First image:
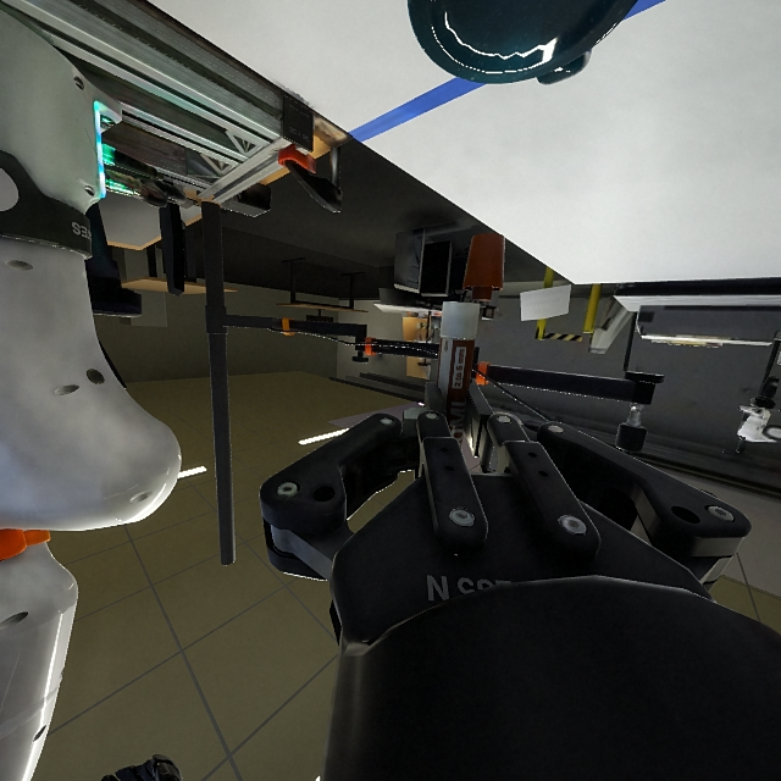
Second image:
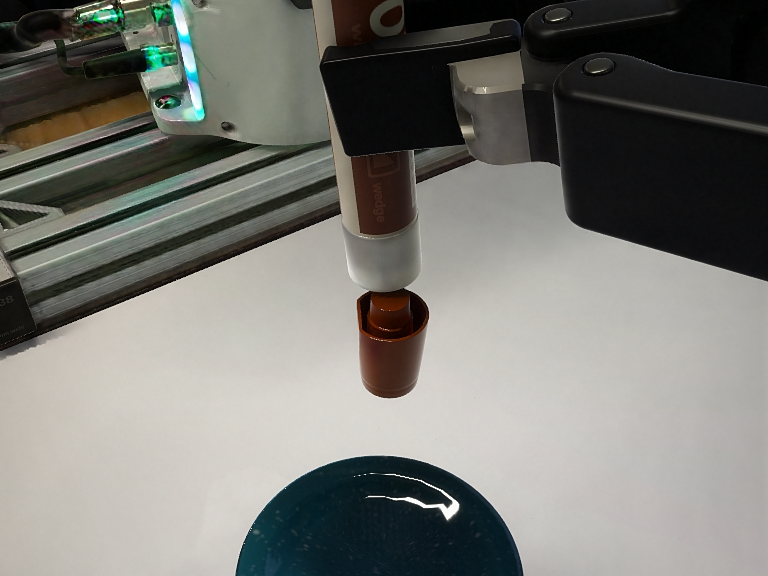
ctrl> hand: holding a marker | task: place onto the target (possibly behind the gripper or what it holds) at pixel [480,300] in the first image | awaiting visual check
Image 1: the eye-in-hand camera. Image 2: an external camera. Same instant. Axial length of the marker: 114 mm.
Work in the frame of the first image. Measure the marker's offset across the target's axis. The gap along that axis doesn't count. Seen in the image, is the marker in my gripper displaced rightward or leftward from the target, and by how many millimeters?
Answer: Leftward, 9.0 mm

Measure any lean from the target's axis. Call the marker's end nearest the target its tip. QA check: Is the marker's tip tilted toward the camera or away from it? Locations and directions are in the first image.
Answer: The tip is tilted 5° toward the camera.

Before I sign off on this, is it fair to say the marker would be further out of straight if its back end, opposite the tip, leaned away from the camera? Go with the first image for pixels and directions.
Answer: Yes

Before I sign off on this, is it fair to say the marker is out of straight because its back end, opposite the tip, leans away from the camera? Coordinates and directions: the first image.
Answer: Yes
